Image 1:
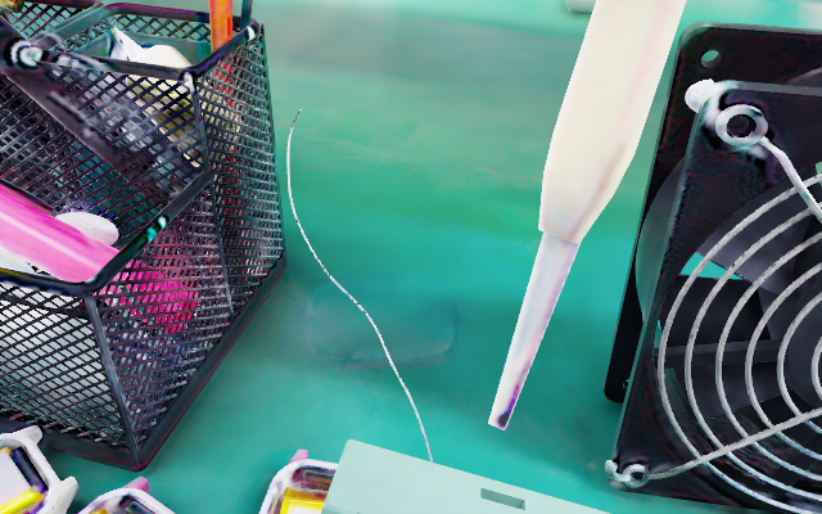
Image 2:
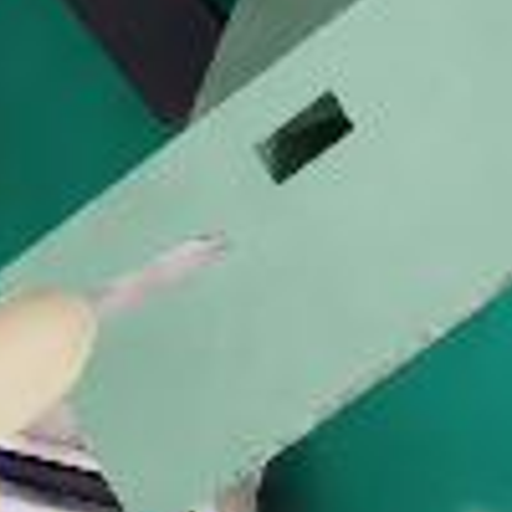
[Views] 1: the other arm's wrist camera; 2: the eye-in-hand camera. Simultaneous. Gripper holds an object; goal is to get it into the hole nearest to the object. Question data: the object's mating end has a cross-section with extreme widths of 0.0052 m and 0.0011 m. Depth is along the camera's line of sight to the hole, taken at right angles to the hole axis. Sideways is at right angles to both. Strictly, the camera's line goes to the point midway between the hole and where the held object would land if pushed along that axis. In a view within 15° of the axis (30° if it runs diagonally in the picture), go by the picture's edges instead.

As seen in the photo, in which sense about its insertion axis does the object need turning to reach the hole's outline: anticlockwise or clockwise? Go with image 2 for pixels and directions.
anticlockwise
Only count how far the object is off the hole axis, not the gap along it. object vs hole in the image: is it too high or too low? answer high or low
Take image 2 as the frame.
low
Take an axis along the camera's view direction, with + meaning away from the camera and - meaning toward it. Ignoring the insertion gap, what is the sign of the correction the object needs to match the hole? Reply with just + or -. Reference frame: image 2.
-
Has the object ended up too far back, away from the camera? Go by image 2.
Yes
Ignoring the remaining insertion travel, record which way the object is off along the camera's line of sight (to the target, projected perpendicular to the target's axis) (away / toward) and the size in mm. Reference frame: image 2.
Away, 4.1 mm
